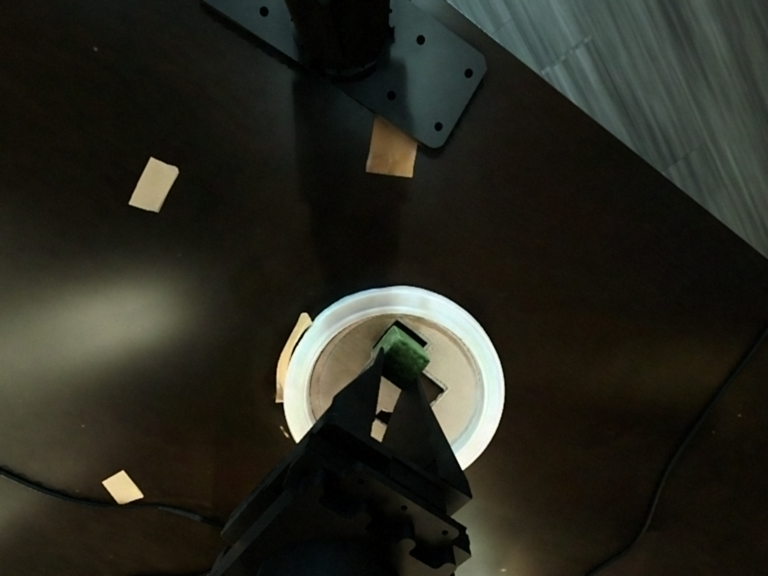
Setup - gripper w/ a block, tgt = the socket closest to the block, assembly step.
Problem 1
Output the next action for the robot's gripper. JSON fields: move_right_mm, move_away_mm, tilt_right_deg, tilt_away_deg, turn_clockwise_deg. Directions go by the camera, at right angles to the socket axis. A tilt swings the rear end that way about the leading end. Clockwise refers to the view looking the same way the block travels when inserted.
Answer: {"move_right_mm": 5.1, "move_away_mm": -0.3, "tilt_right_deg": -4, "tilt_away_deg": 1, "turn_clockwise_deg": -2}
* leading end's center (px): (396, 349)
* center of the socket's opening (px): (402, 345)
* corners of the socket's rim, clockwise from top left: (397, 316), (433, 342), (406, 374), (371, 349)
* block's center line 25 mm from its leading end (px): (401, 362)
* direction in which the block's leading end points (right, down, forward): [-0.09, -0.15, 0.99]
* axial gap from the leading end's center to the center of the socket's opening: 4.1 mm
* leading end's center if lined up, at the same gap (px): (402, 347)
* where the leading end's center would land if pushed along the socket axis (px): (396, 347)
